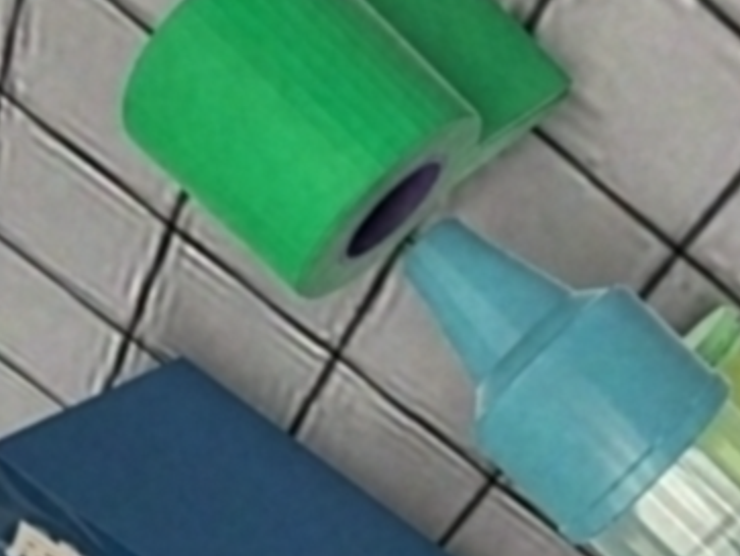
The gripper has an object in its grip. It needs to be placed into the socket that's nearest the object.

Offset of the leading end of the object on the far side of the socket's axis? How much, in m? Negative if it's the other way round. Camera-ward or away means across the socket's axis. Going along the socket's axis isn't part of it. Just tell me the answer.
-0.0041
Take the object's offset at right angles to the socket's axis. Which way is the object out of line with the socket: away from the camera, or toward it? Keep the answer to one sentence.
It is out of line toward the camera.
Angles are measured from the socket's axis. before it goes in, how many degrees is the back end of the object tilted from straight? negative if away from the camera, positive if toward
+3°
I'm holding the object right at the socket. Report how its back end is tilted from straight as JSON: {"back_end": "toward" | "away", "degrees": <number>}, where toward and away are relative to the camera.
{"back_end": "toward", "degrees": 3}
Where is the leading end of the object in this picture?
[426, 242]
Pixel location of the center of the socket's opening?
[394, 210]
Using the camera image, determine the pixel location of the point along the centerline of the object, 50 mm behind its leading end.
[663, 474]
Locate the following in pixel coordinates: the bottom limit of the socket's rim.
[348, 257]
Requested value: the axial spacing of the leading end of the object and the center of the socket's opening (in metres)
0.0074 m
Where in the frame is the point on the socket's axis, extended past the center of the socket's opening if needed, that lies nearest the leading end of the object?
[430, 245]
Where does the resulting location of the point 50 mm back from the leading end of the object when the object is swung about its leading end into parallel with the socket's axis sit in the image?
[663, 470]
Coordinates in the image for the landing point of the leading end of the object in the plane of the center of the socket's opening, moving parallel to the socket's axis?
[389, 206]
